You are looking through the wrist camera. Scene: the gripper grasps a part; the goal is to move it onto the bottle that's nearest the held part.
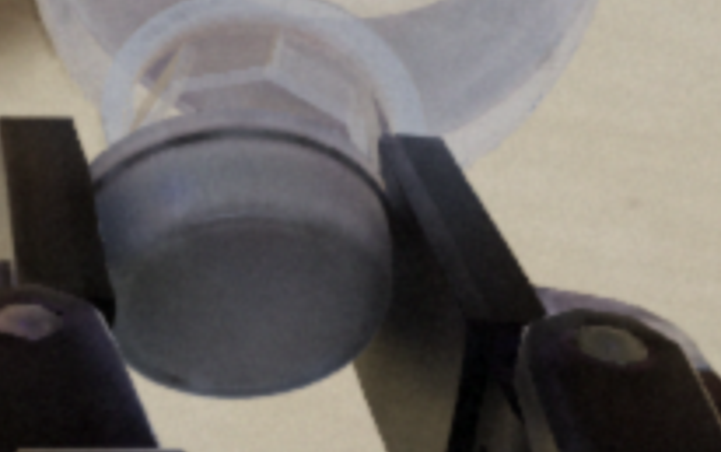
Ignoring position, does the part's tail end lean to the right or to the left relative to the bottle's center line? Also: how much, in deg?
Right, 15 deg

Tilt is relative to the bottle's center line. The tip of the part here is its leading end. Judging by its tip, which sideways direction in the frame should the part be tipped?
Right

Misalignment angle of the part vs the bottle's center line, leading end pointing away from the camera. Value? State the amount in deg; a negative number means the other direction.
-5

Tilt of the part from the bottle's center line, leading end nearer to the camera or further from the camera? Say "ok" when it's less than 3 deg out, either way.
Nearer

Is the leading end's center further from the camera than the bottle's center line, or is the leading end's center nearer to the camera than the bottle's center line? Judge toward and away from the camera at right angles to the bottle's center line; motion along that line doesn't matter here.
Further

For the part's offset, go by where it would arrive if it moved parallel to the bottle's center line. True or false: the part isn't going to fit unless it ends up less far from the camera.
True

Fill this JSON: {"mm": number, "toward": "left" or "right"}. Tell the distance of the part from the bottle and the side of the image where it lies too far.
{"mm": 1.5, "toward": "left"}

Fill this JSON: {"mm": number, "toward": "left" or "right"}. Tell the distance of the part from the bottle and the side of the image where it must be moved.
{"mm": 1.5, "toward": "right"}

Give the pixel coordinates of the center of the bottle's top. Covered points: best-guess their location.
(251, 177)

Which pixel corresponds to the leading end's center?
(223, 220)

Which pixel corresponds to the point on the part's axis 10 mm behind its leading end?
(235, 299)

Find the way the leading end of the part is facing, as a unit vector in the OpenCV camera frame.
[0.01, -0.63, 0.78]

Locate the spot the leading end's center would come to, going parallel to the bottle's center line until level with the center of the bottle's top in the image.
(229, 197)
